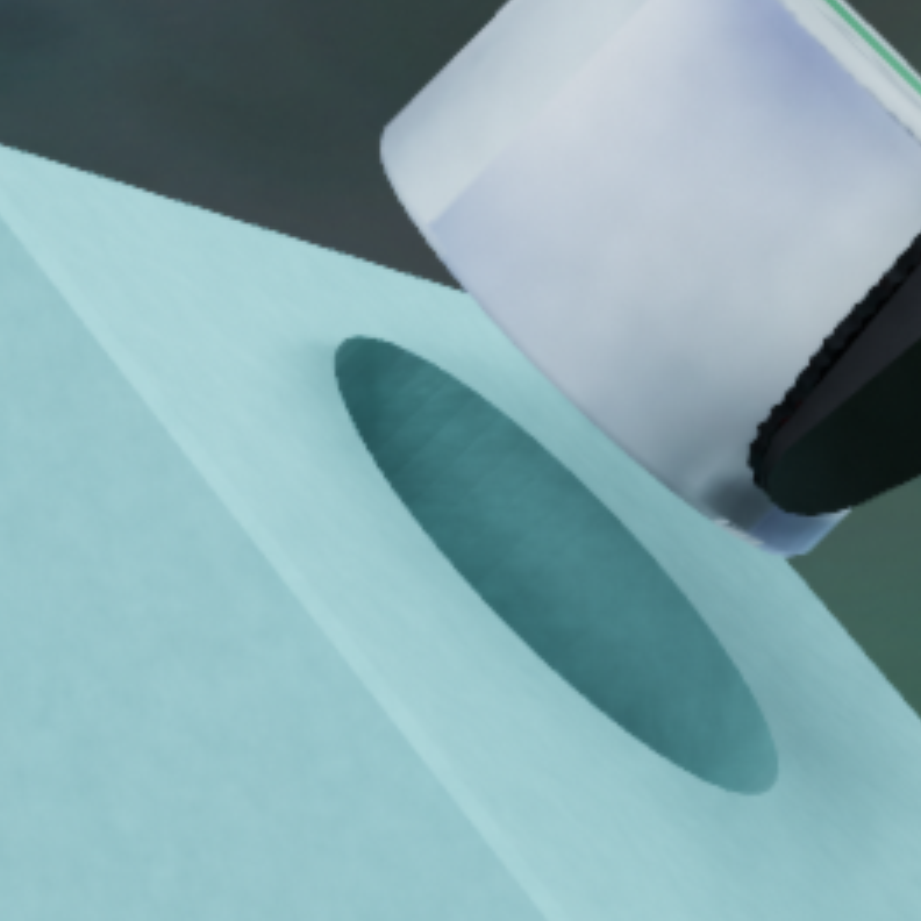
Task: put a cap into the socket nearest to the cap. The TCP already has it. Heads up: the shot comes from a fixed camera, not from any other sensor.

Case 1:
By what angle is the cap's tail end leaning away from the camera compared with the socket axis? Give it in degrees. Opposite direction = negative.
1

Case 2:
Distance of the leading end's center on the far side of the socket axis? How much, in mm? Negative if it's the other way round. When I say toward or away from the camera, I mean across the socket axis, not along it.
-5

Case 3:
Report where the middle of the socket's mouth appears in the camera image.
[560, 560]

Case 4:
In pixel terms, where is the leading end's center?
[592, 343]

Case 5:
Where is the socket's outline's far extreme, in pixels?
[607, 507]

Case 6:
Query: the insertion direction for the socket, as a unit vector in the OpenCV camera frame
[-0.69, 0.68, 0.24]

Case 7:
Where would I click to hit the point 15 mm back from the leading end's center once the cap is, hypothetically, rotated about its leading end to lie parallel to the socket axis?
[789, 150]

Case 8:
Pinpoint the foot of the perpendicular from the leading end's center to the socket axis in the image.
[698, 426]

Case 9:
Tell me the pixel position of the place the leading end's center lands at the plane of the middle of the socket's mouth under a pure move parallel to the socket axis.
[452, 481]
